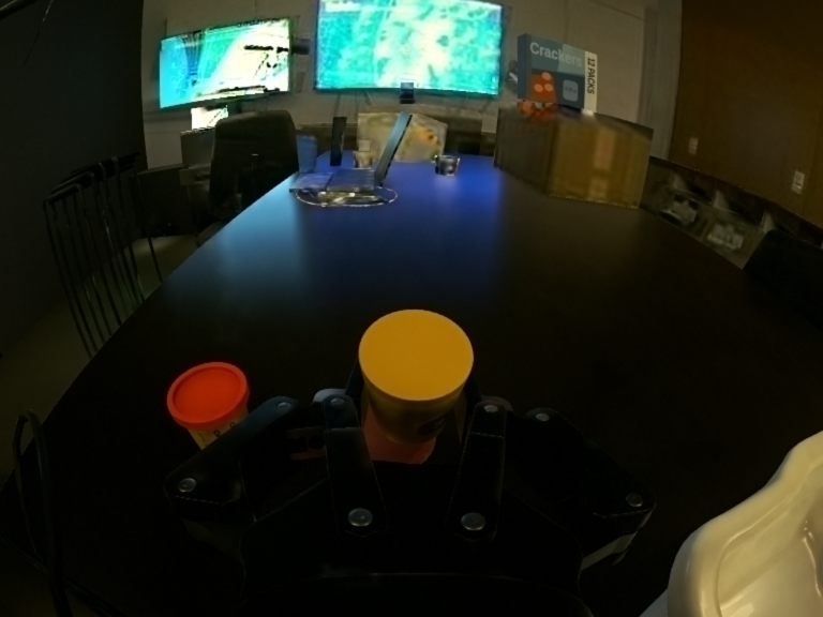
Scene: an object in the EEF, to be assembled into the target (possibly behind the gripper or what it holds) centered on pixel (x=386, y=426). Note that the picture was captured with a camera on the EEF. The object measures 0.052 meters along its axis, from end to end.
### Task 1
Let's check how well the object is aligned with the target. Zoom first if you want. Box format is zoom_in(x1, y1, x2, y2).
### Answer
zoom_in(310, 280, 530, 500)
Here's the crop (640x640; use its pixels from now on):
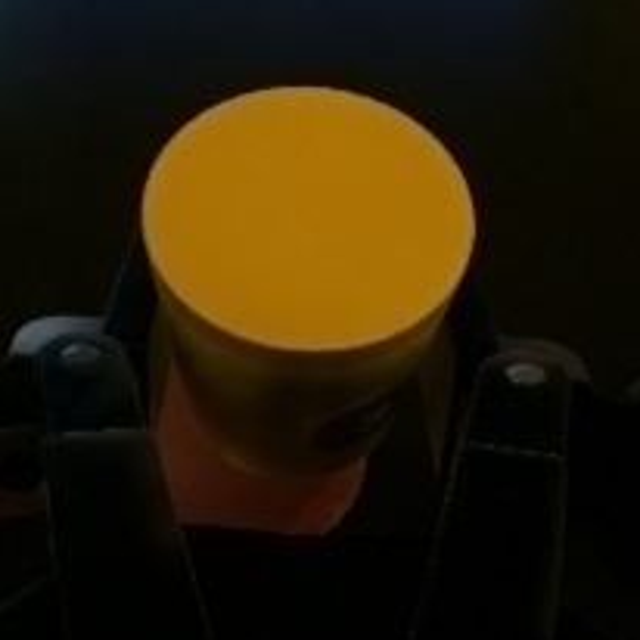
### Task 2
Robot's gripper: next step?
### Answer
Tilt the object's top 14 deg to the far side, pivoting on its bottom. Move the object 1.20 cm left. Then slide it straight in.
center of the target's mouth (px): [223, 425]
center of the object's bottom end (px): [291, 385]
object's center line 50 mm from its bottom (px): [308, 215]
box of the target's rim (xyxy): [102, 340, 345, 524]
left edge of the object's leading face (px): [185, 380]
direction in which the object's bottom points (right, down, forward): [-0.05, 0.70, 0.71]
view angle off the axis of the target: 40 deg
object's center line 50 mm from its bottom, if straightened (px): [307, 154]
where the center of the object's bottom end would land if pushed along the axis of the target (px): [288, 434]
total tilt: 14 deg
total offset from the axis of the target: 1.21 cm
